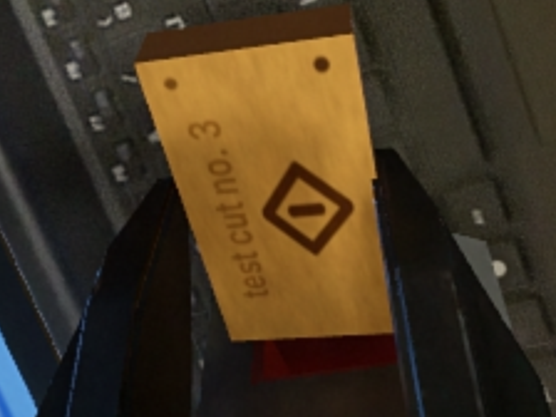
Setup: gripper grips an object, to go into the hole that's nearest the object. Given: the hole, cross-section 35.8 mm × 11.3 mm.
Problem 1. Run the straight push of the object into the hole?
Not yet. Tilt the object's rear end 7.5 degrees left, pivoting on its leading end. Move the object 4 mm right and 3 mm toward the camera. Then push it straight in.
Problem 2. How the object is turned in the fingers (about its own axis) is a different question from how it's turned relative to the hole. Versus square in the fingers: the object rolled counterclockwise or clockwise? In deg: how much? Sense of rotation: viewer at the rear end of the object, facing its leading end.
0.7 degrees clockwise
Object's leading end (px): (314, 317)
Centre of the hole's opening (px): (347, 339)
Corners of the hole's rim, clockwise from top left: (265, 326), (430, 301), (440, 354), (263, 378)
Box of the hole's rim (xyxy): [263, 301, 440, 378]
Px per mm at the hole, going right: 4.9
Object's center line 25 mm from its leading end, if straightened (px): (276, 236)
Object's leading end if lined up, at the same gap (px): (337, 318)
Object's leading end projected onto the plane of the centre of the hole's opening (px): (324, 338)
